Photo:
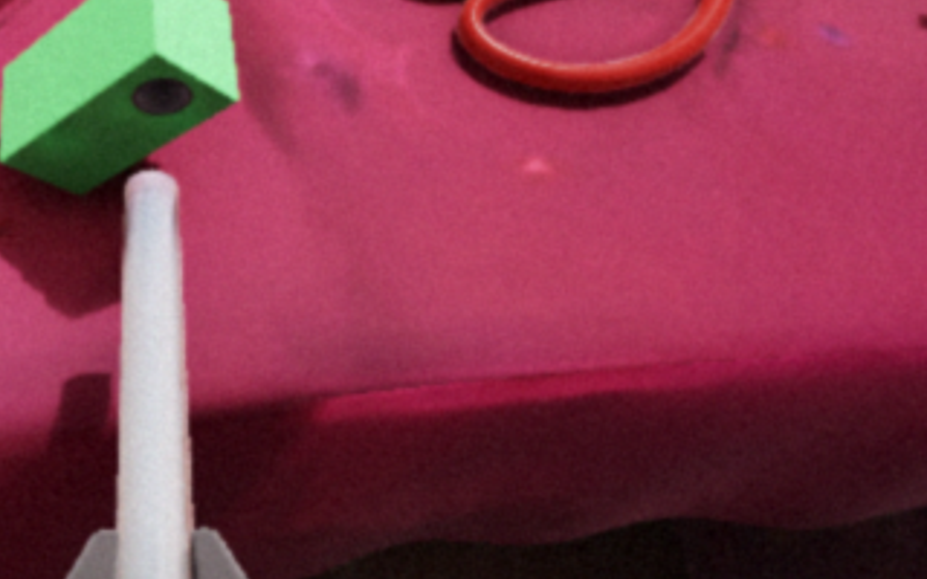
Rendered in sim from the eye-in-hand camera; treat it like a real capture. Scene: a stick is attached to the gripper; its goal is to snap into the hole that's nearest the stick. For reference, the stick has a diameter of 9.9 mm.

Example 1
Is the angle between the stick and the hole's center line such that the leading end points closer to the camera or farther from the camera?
farther
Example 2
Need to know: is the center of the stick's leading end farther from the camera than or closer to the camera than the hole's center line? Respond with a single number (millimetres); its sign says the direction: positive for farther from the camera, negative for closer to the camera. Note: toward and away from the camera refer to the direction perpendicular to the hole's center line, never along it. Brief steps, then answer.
Leading end at (151, 190), hole at (162, 97)
Gap along the axis ≈ 21.3 mm
Pushed straight in, it lands at (146, 98)
Its miss has a component of 0.0 px farther from the camera
Scale that way ≈ 3.0 px/mm
Offset = 0.0 / 3.0 = 0.0 mm
So: 0.0
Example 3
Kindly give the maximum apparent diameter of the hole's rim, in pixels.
53 px
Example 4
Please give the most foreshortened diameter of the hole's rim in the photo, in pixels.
32 px
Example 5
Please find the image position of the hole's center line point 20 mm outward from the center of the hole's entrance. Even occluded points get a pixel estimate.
(167, 183)
